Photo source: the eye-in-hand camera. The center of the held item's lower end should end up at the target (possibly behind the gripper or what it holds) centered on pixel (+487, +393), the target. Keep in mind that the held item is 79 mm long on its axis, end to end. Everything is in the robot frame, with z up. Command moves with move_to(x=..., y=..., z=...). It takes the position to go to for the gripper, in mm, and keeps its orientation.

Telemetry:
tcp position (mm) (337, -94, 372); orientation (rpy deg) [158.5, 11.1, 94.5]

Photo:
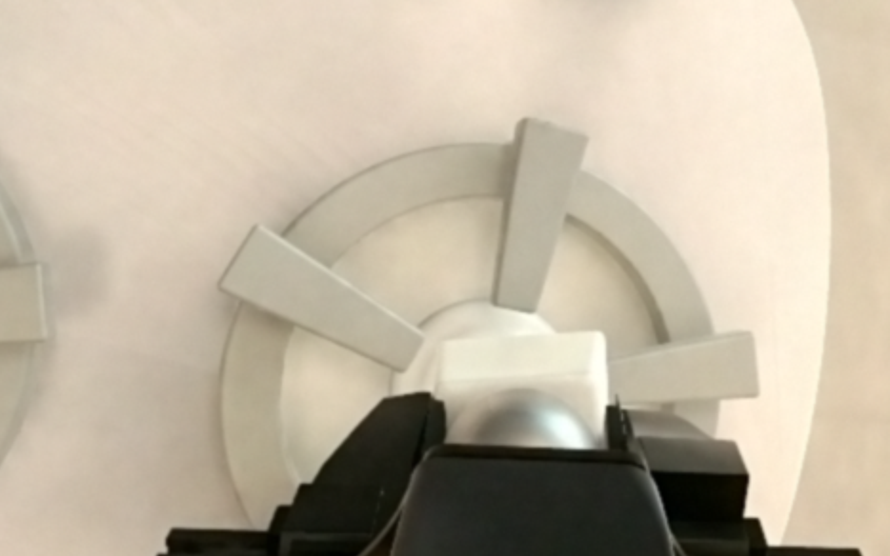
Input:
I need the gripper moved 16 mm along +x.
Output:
move_to(x=353, y=-94, z=372)
